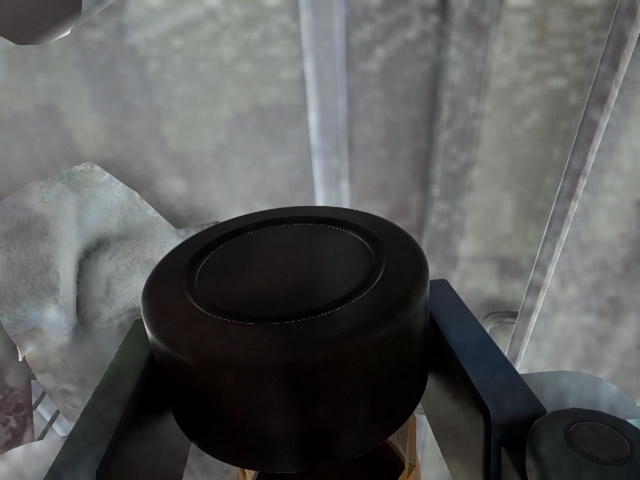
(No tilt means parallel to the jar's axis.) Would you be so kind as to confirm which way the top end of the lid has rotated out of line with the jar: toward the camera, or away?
Away

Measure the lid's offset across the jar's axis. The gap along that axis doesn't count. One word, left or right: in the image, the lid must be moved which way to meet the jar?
right
